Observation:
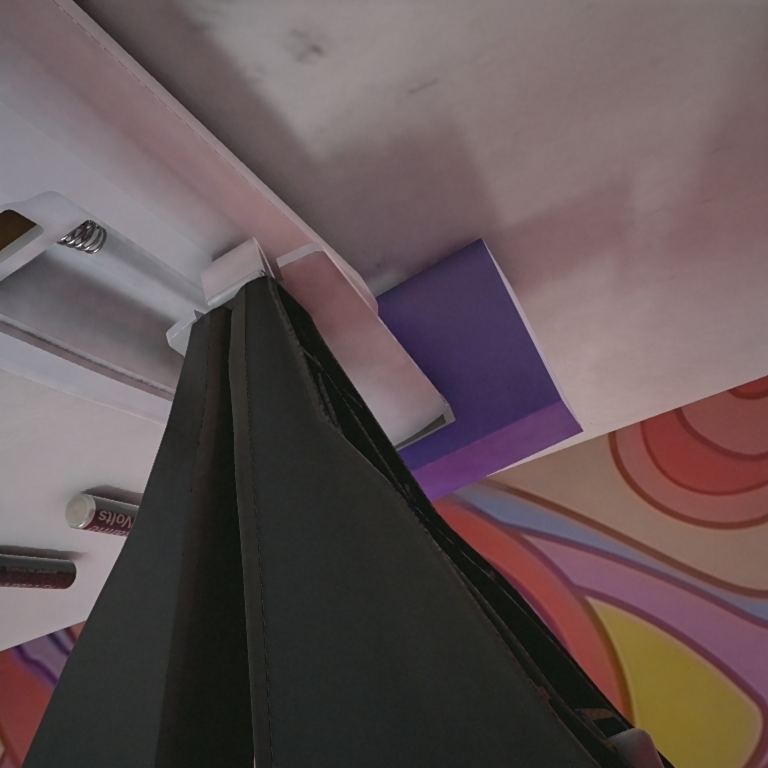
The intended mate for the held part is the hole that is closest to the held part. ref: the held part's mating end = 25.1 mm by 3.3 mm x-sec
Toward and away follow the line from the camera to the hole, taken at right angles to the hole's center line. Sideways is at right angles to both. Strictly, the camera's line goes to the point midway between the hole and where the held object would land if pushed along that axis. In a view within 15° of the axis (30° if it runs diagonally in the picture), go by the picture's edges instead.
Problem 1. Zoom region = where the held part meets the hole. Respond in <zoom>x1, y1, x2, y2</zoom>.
<zoom>140, 70, 600, 530</zoom>
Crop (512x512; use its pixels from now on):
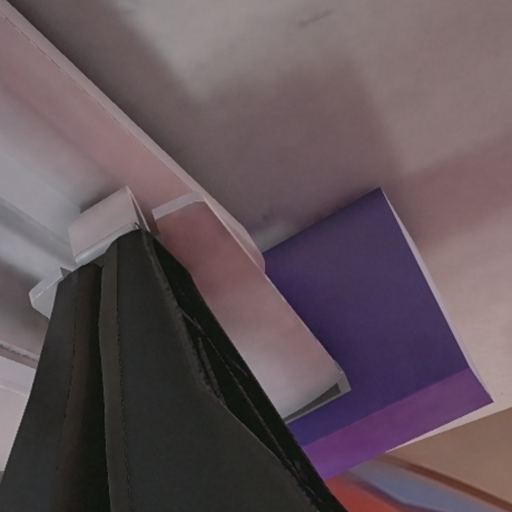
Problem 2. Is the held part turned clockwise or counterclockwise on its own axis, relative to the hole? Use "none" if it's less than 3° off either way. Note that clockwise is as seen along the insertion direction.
Counterclockwise
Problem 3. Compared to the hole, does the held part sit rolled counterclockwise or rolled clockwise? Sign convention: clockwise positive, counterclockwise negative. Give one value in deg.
-4.6
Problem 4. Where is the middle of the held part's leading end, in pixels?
[288, 409]
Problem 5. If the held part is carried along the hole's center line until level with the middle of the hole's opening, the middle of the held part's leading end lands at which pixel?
[289, 409]
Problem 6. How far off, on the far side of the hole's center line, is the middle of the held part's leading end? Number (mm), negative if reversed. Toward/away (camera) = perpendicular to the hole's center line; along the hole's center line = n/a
-3.2
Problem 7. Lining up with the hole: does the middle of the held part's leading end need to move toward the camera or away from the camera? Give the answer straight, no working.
Away
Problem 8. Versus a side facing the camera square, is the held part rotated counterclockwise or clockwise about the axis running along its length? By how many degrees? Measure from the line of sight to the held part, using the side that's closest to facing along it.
Clockwise, 21.0°
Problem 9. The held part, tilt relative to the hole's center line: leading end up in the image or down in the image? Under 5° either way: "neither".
Down
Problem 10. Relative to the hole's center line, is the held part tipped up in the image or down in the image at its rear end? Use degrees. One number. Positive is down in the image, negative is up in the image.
-6.4
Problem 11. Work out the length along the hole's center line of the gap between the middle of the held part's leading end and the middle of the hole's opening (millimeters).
0.5 mm
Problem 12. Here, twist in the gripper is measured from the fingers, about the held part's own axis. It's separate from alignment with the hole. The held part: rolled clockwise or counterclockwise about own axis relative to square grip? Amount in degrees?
Counterclockwise, 2.1°
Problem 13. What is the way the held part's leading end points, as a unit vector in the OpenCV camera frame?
[0.37, 0.39, 0.84]
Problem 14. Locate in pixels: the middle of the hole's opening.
[271, 411]
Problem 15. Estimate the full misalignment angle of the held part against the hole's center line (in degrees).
6.5°
